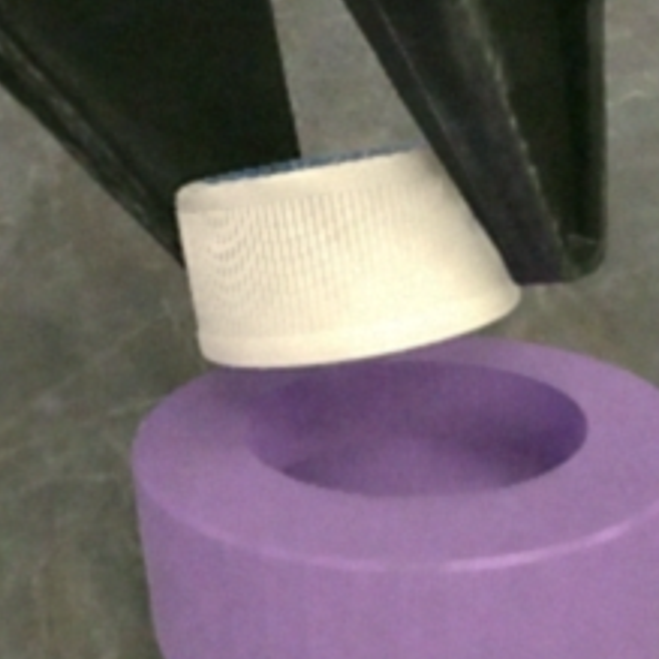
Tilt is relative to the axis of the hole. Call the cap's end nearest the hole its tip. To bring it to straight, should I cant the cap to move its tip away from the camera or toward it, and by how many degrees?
Tip away from the camera, 5°
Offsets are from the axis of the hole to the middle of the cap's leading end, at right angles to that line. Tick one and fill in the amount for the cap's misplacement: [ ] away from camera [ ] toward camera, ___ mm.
Away from camera, 3 mm
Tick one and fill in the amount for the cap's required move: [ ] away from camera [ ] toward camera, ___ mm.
Toward camera, 3 mm
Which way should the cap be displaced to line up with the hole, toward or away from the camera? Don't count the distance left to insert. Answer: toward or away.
toward
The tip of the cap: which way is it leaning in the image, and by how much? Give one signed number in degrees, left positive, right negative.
-8°
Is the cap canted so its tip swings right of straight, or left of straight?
Right
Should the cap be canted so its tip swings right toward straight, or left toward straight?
Left
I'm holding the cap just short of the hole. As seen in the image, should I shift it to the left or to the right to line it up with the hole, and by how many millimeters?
To the right, 5 mm
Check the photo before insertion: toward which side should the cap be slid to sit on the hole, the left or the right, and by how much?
The right, 5 mm
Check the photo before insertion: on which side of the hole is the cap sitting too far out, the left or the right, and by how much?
The left, 5 mm
